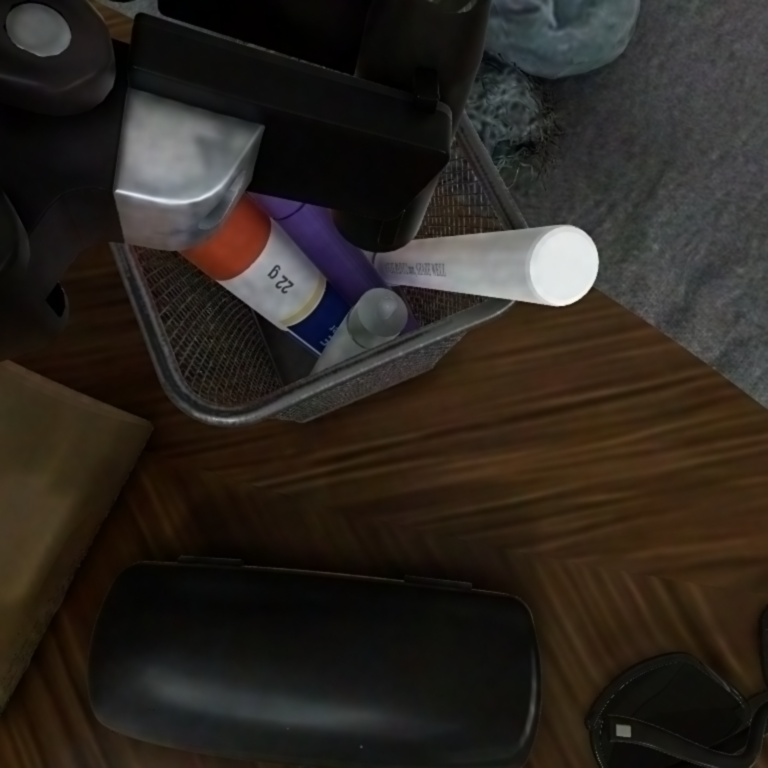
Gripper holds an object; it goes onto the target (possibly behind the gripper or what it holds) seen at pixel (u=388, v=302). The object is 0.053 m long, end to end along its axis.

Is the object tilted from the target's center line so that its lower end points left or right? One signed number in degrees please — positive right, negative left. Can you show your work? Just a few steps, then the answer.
Lower end at (376, 211)
30 mm back along its center line: (407, 100)
If it were straight, that would be at (367, 100)
The difference has a component of 39.8 px right
At about 6.8 px/mm, that's 39.8 / 6.8 = 5.9 mm
Its tail end leans asin(5.9 / 30) = 11° that way, so its lower end points left
Answer: -11

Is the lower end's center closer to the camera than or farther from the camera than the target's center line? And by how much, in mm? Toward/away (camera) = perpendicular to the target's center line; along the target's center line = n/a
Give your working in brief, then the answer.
Lower end at (376, 211), target at (388, 302)
Gap along the axis ≈ 32.9 mm
Pushed straight on, it lands at (381, 280)
Its miss has a component of 22.7 px farther from the camera
Scale that way ≈ 3.6 px/mm
Offset = 22.7 / 3.6 = 6.3 mm
Answer: 6.3 mm farther

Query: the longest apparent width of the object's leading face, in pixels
93

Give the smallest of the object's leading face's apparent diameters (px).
81

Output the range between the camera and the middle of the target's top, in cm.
14.0 cm

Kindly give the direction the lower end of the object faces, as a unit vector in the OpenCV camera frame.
[-0.17, 0.24, 0.96]
